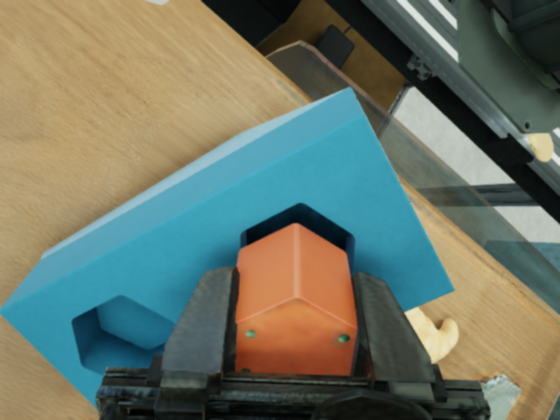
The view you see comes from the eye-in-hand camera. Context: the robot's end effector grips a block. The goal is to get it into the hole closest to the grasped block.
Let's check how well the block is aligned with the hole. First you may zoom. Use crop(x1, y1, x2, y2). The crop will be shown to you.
crop(170, 150, 440, 420)
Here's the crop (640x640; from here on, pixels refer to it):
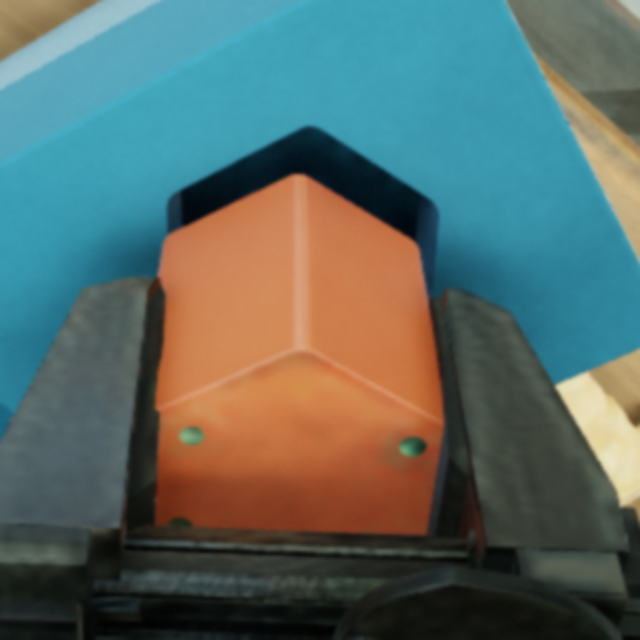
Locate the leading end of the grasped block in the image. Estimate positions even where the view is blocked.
(292, 297)
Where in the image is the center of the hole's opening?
(304, 266)
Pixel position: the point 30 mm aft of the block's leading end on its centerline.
(293, 436)
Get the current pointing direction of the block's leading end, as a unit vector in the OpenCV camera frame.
[0.02, -0.50, 0.87]
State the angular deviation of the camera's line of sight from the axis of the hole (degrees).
32°
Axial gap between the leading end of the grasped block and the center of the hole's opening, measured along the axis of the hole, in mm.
2 mm
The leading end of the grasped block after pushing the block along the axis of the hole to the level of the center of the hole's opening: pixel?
(292, 290)
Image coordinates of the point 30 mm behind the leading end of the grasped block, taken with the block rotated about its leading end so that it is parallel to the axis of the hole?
(293, 426)
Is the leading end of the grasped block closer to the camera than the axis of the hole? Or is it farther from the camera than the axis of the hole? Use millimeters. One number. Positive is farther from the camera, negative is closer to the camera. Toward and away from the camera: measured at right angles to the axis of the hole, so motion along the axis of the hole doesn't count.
4
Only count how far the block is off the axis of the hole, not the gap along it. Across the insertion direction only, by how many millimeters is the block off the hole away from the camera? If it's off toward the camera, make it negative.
+4 mm
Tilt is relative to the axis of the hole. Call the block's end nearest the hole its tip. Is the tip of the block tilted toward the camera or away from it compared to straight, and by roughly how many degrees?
Toward the camera, 4°
